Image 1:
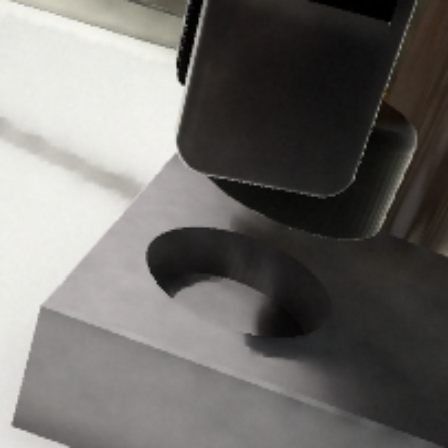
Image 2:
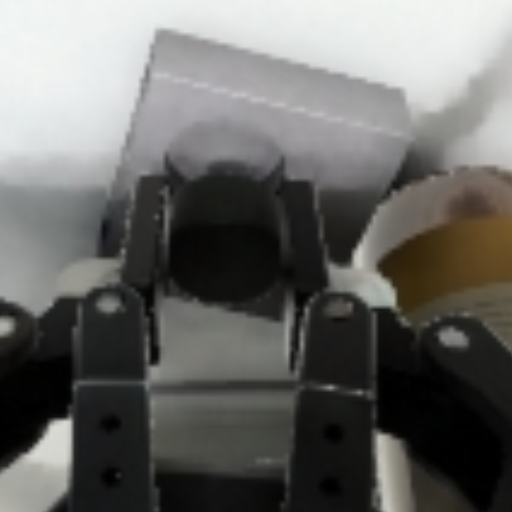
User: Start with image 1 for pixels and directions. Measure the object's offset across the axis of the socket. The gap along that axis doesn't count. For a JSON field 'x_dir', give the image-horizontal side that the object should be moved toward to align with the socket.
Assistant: left
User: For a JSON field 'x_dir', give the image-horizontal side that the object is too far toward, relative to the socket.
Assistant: right
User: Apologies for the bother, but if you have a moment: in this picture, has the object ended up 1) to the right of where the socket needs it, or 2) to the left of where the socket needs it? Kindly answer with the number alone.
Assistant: 1
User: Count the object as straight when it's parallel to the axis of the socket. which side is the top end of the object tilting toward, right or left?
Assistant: right
